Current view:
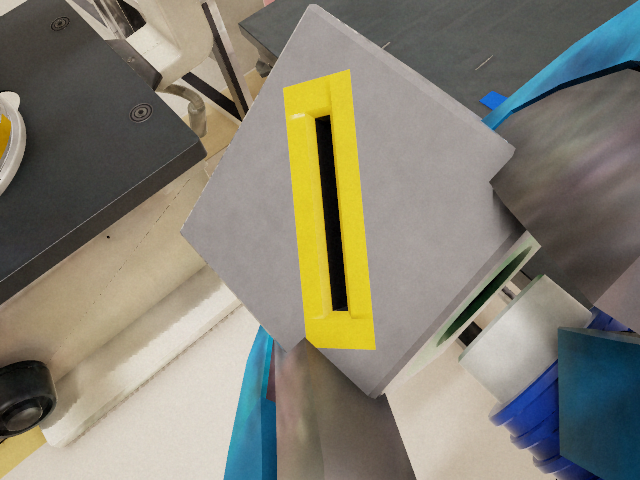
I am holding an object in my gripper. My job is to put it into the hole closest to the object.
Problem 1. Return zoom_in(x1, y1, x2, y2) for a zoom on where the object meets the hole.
zoom_in(360, 180, 590, 410)
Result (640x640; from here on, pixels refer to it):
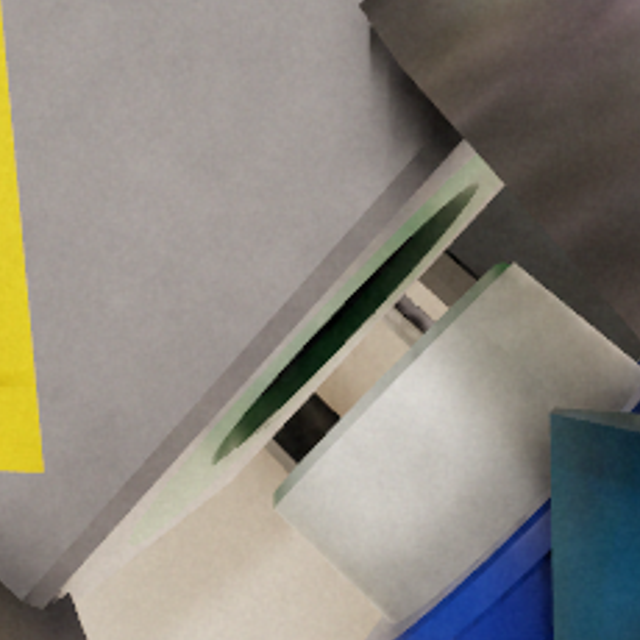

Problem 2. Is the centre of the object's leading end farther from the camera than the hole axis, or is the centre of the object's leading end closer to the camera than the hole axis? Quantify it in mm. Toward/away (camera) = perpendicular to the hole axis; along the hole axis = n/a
Unclear from this view: probably between 7 mm closer and 11 mm farther. I'd look again from closer, or from another side.
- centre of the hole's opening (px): (342, 324)
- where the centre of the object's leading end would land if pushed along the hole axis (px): (333, 335)
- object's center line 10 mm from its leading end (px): (470, 457)
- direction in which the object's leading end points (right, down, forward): [-0.67, -0.65, 0.36]
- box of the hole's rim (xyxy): [215, 186, 471, 456]
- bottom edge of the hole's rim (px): (216, 456)
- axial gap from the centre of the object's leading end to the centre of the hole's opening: 6 mm
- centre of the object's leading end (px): (384, 380)
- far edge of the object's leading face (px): (387, 382)

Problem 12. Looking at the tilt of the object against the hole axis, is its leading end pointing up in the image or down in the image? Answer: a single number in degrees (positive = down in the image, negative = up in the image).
0
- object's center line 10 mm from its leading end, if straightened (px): (470, 457)
